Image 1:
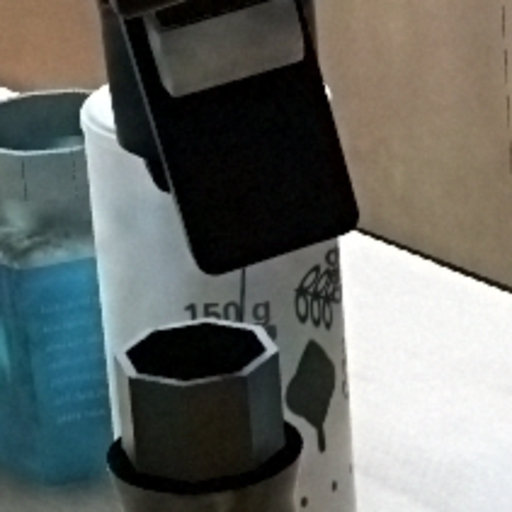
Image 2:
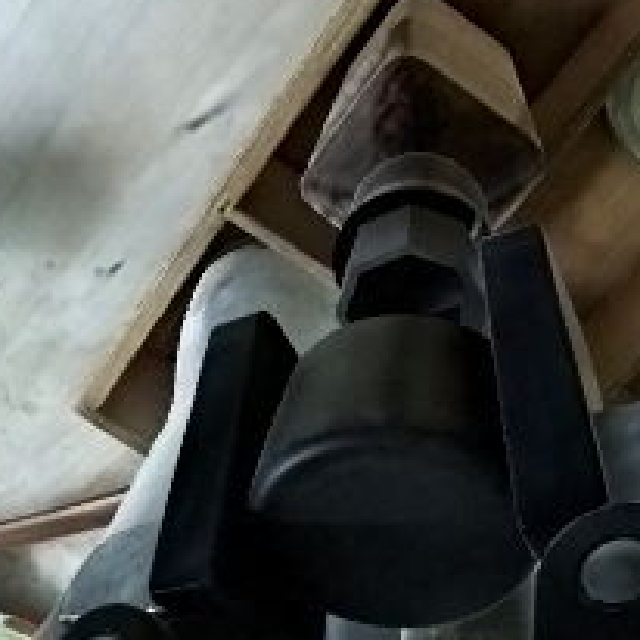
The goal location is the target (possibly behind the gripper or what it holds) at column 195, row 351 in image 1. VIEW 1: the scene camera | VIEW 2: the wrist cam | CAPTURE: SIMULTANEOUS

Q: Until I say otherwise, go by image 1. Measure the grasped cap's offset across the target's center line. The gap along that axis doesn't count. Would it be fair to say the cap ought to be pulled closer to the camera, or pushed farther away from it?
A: pushed
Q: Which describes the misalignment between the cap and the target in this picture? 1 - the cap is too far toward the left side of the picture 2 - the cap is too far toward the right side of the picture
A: 2
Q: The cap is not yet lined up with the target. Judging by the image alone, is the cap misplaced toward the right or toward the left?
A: Toward the right
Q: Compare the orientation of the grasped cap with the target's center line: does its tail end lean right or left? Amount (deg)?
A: Left, 1 deg
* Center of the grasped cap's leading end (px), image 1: (219, 128)
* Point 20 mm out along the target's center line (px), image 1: (183, 212)
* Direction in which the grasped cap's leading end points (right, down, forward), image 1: [0.06, 0.93, 0.37]
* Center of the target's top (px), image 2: (411, 313)
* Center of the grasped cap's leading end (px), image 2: (407, 419)
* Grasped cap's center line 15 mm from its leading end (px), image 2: (398, 519)
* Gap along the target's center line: 32.2 mm
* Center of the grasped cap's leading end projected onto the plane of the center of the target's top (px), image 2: (417, 277)
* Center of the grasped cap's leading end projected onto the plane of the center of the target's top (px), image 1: (237, 353)
